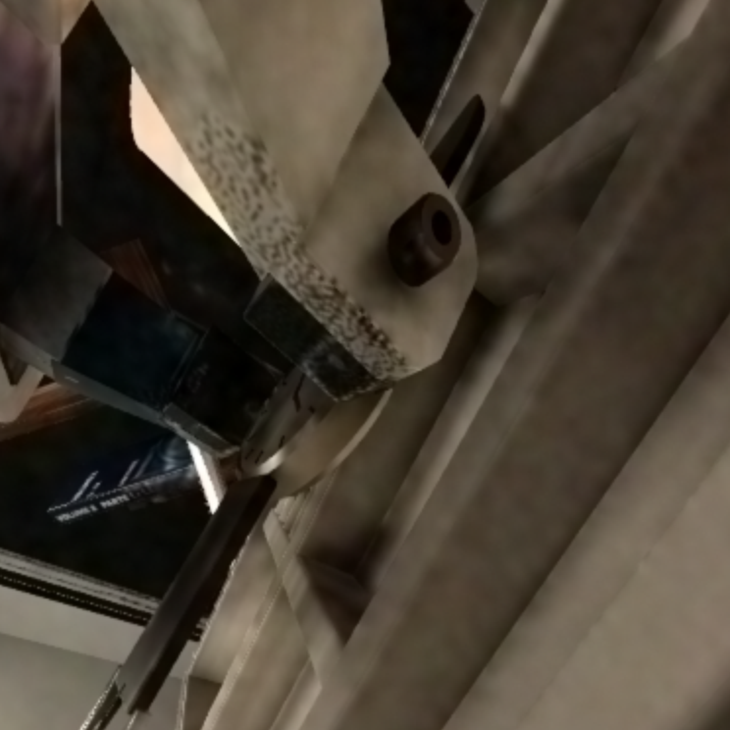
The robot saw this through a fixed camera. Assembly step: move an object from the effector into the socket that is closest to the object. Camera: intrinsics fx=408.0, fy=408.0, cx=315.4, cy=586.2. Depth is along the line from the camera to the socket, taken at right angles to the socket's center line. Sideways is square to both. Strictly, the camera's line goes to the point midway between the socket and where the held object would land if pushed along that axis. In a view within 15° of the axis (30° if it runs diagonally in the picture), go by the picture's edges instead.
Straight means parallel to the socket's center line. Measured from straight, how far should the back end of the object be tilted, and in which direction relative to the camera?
5°, away from the camera
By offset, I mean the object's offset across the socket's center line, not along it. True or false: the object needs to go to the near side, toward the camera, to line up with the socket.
True
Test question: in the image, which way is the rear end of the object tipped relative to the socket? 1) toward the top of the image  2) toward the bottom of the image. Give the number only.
1
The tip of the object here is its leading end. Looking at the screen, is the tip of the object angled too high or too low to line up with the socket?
Too low
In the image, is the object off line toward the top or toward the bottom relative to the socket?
Toward the bottom
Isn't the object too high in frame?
No
